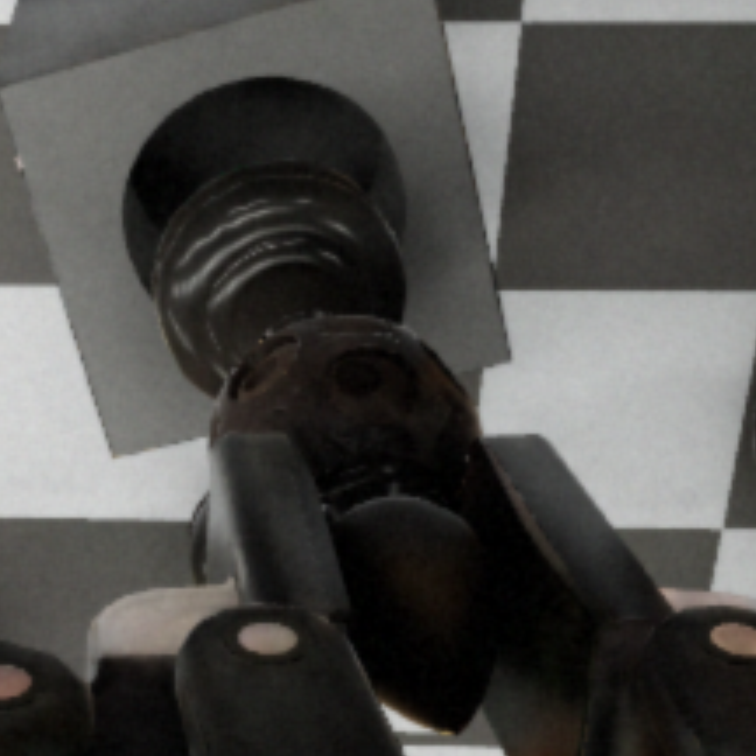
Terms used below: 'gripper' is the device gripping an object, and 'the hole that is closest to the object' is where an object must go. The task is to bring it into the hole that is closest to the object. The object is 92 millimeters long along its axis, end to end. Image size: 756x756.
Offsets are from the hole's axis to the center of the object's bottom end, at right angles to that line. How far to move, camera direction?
6 mm toward the camera.
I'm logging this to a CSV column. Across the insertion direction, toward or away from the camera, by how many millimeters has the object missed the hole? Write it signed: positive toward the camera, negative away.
-6
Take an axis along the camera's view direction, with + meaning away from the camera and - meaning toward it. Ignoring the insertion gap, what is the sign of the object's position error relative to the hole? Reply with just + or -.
+
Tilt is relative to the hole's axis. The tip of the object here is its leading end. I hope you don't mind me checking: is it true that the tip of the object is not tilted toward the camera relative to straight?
No
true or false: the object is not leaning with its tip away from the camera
true
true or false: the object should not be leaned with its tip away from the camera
false
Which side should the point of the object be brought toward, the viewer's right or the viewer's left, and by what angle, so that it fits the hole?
The viewer's right, 5°
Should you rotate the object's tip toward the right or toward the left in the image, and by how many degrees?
Toward the right, 5°
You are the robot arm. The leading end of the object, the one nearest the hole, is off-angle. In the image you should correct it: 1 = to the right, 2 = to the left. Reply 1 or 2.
1
